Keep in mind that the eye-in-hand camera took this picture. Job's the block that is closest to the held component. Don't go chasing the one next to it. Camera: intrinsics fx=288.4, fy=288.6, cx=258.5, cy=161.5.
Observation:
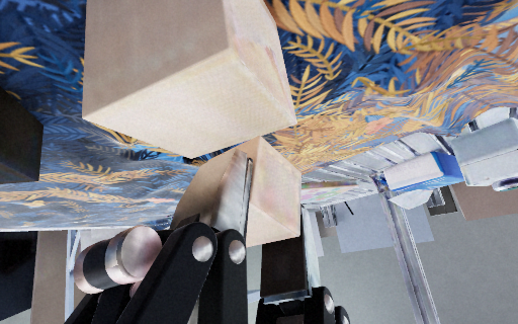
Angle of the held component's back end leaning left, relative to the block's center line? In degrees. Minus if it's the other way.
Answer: 15

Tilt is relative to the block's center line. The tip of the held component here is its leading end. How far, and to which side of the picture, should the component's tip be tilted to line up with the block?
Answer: 15° to the left

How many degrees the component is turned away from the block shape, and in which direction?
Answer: 14° counterclockwise

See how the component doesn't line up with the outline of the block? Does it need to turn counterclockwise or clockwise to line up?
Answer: clockwise

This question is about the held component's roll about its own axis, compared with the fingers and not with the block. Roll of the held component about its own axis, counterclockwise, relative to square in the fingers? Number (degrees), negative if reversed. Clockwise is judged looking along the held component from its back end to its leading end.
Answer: 2

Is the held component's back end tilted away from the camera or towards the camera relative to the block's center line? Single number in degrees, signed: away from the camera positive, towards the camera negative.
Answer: -19

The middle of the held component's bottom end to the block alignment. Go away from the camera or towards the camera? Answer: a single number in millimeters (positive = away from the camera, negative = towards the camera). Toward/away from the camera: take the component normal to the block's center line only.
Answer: -17.4
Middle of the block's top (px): [204, 122]
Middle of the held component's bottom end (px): [255, 166]
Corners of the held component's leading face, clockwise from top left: [207, 159], [259, 133], [302, 172], [251, 191]
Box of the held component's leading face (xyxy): [207, 133, 302, 191]
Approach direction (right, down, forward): [-0.15, -0.94, 0.31]
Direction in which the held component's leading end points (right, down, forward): [0.11, -0.79, 0.61]
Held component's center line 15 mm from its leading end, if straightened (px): [260, 199]
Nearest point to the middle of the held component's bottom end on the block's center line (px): [208, 158]
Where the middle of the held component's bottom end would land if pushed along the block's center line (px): [250, 134]
